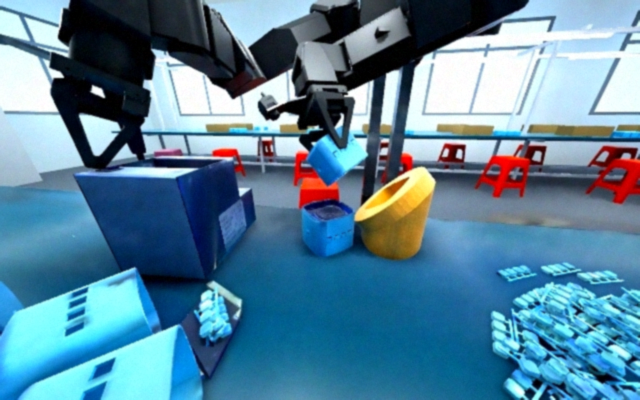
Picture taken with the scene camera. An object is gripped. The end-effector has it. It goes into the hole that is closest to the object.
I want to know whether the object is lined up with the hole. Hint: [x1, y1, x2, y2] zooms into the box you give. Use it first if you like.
[290, 110, 450, 270]
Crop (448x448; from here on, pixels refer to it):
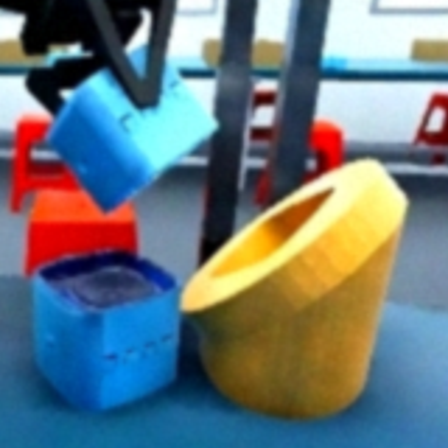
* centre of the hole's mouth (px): (268, 235)
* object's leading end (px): (160, 173)
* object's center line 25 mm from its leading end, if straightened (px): (134, 142)
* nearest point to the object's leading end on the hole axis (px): (194, 145)
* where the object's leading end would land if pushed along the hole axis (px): (234, 263)
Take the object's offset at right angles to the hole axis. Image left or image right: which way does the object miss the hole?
Image left
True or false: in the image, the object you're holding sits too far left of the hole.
True
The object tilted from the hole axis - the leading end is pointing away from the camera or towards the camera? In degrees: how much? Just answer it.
1.5° towards
